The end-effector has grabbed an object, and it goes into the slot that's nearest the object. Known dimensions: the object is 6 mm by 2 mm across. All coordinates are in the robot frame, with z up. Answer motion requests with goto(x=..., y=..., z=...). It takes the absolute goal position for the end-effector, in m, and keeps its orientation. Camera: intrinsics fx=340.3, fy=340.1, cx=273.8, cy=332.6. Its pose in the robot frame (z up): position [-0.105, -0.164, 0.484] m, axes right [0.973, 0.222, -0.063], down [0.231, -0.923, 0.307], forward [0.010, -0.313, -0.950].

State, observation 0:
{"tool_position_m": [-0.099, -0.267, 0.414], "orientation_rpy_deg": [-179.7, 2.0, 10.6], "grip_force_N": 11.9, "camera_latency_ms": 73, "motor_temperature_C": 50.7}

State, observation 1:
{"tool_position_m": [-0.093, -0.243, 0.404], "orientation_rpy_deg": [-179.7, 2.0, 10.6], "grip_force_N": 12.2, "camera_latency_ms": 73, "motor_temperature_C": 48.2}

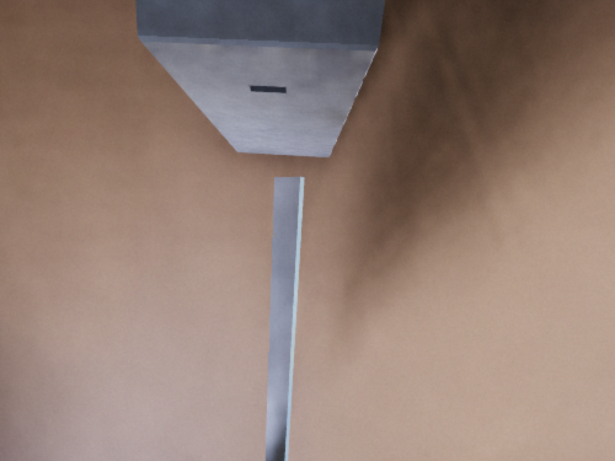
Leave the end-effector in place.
goto(x=-0.093, y=-0.243, z=0.404)
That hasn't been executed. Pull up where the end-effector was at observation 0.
[-0.099, -0.267, 0.414]
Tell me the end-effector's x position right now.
-0.093
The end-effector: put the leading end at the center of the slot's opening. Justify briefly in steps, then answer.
Now at [-0.093, -0.243, 0.404]
Move by [-0.008, 0.014, 0.000]
x: -0.093 - 0.008 = -0.101
y: -0.243 + 0.014 = -0.229
z: 0.404 + 0.000 = 0.404
=> goto(x=-0.101, y=-0.229, z=0.404)
